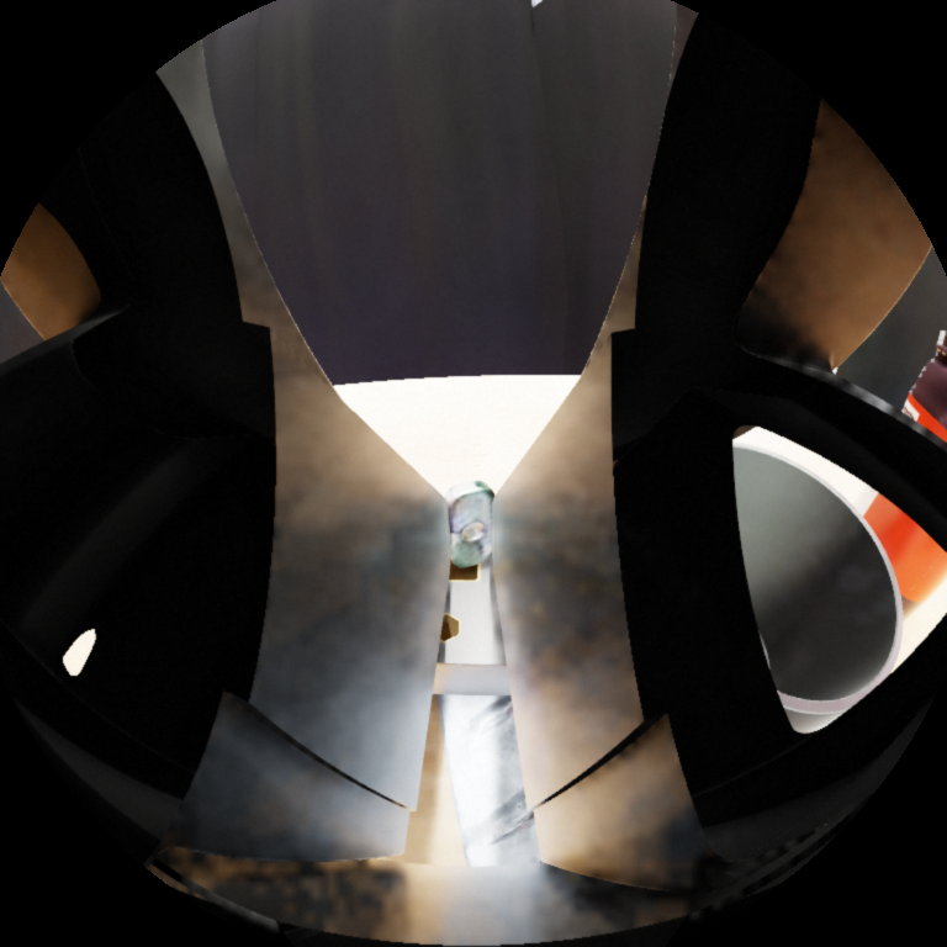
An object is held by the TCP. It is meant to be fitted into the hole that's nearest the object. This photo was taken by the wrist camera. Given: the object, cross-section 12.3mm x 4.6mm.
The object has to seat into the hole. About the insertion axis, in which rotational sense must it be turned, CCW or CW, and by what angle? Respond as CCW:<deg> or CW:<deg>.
CW:24
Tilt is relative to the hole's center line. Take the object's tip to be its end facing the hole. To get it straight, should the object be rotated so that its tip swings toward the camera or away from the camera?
Away from the camera
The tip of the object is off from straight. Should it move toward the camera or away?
away
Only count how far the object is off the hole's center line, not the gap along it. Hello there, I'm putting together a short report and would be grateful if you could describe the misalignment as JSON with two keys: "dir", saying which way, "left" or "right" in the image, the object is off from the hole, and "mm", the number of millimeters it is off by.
{"dir": "right", "mm": 6.3}
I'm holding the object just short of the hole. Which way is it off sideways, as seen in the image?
Right.
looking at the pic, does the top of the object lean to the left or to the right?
right
